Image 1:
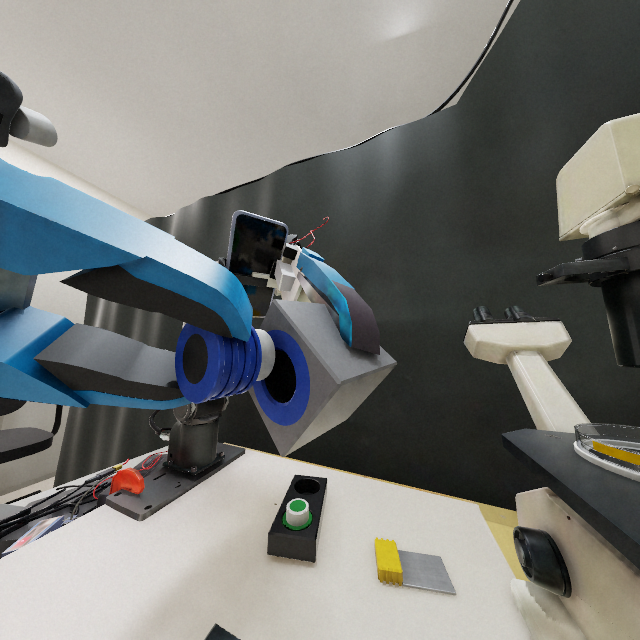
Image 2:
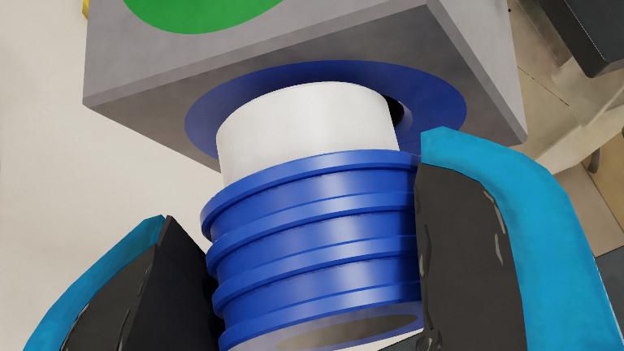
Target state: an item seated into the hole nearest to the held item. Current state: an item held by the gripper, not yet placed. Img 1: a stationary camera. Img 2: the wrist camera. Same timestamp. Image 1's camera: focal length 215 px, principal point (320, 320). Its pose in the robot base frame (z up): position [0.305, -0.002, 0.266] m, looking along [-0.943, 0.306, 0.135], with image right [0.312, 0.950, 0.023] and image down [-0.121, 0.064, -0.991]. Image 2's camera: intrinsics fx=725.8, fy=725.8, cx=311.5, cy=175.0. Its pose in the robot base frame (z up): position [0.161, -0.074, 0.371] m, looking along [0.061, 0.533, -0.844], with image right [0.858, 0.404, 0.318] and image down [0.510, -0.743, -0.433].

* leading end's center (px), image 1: (258, 354)
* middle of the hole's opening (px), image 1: (276, 376)
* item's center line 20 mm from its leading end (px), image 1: (229, 356)
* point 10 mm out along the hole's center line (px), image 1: (262, 379)
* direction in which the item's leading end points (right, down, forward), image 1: [0.56, 0.08, 0.83]
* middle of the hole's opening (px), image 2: (325, 127)
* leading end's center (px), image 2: (301, 122)
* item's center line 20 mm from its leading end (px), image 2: (323, 225)
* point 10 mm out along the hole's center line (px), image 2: (327, 172)
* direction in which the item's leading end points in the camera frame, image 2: [-0.20, -0.92, 0.35]
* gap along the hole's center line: 6 mm
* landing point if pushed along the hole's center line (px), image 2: (300, 93)
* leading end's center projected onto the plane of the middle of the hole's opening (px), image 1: (266, 353)

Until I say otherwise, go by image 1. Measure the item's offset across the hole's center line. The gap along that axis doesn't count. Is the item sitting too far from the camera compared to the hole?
Yes

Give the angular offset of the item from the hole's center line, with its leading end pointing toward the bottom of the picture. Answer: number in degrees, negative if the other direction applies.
2

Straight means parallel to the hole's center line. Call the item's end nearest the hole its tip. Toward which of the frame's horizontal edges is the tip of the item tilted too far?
Toward the bottom edge

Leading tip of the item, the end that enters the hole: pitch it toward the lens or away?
Toward the lens
